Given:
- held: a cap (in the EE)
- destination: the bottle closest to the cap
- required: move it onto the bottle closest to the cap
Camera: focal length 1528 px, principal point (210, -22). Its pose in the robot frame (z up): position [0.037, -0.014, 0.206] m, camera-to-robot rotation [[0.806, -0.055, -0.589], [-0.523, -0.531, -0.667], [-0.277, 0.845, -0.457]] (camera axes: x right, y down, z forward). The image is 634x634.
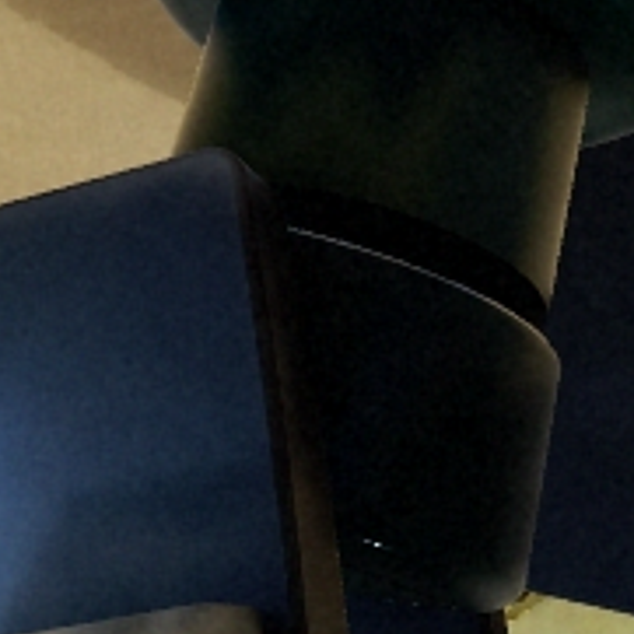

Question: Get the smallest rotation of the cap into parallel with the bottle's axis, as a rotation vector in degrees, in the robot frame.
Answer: [-4, 2, 0]
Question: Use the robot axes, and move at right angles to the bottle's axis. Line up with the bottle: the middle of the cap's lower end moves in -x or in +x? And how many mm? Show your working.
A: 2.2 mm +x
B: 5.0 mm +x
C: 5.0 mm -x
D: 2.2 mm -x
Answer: Move right ≈ 2.8 mm, along [0.83, -0.55, 0.00]
Move away from the camera ≈ 0.3 mm, along [-0.55, -0.83, 0.00]
x: 2.8 × 0.83 + 0.3 × -0.55 = 2.2 mm
Final answer: A
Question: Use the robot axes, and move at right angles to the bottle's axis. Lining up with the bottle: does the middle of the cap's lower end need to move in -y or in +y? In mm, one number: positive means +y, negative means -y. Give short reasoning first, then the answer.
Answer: Move right ≈ 2.8 mm, along [0.83, -0.55, 0.00]
Move away from the camera ≈ 0.3 mm, along [-0.55, -0.83, 0.00]
y: 2.8 × -0.55 + 0.3 × -0.83 = -1.8 mm
Final answer: -1.8
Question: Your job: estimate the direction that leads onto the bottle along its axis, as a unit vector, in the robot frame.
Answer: [0.00, 0.00, -1.00]
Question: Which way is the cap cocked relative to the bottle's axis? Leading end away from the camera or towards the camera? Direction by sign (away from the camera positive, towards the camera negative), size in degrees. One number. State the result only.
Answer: -4
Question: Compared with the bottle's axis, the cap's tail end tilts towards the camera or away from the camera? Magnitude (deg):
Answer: 4° away
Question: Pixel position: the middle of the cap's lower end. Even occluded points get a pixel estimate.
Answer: (299, 299)
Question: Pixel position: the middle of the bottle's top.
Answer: (344, 270)
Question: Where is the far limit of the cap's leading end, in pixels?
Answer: (288, 349)
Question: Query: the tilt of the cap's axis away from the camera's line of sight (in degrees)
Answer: 77
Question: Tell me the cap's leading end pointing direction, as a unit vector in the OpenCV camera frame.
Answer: [0.27, -0.88, 0.40]
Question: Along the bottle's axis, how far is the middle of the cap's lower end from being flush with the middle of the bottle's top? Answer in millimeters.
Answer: 3.3 mm
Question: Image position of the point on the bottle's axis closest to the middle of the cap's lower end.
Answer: (334, 310)
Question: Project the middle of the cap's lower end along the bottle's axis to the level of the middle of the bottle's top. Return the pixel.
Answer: (309, 259)
